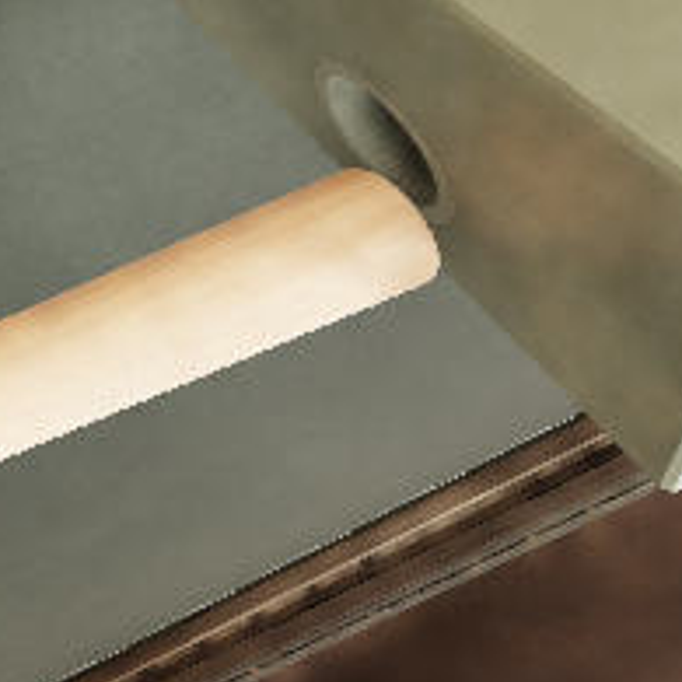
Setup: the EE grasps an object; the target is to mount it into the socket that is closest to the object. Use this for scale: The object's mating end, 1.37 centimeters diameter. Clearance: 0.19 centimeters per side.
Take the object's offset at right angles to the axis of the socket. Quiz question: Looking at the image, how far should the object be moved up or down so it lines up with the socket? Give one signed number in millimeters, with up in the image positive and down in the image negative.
+8 mm
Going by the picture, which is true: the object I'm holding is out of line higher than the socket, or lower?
lower
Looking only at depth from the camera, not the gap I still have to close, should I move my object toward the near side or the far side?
Toward the far side.
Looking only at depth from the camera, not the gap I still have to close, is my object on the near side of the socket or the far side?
It's on the near side.
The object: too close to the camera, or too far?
Too close
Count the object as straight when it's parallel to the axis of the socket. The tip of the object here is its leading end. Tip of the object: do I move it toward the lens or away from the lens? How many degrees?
Toward the lens, 4°
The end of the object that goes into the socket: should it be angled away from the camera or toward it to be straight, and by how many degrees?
Toward the camera, 4°
